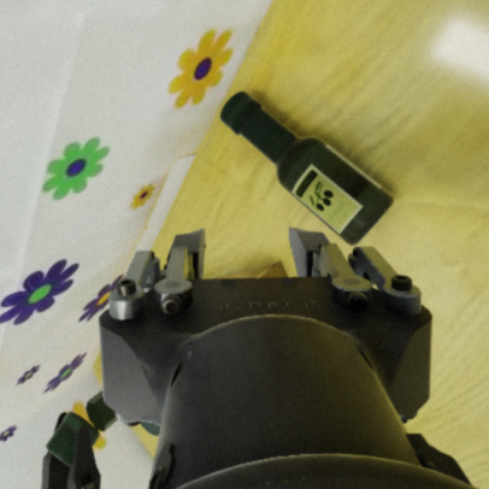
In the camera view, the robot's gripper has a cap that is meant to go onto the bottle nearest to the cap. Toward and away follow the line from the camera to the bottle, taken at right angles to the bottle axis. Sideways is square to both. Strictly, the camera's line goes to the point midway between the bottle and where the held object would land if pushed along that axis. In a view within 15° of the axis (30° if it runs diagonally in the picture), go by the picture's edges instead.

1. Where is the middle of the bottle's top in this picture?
(95, 416)

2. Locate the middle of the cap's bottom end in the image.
(85, 421)

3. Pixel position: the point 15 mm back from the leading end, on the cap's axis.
(72, 440)

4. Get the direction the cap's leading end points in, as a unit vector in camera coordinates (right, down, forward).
[0.48, -0.63, 0.61]

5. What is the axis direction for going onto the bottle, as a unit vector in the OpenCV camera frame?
[0.61, -0.21, 0.77]

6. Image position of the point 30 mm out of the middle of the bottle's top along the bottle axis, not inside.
(62, 443)

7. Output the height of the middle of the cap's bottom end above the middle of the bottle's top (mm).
6.6

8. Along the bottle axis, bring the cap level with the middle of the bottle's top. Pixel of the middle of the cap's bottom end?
(92, 415)

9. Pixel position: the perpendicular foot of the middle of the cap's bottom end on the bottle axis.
(88, 422)

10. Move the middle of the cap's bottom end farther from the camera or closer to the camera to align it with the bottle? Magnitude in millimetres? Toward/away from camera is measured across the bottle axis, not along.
Can't tell exactly from this view: somewhere between 10.0 mm closer and 0.0 mm. I'd look again from closer, or from another side.

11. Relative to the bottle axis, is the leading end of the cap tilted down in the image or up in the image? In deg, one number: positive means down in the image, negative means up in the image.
-19.9

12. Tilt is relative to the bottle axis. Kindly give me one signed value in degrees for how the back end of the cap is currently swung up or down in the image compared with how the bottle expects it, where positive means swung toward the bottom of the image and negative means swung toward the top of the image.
+19.9°

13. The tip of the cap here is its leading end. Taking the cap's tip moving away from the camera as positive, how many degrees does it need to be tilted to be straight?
18.1°

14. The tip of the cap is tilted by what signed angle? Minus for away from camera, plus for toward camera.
+18.1°
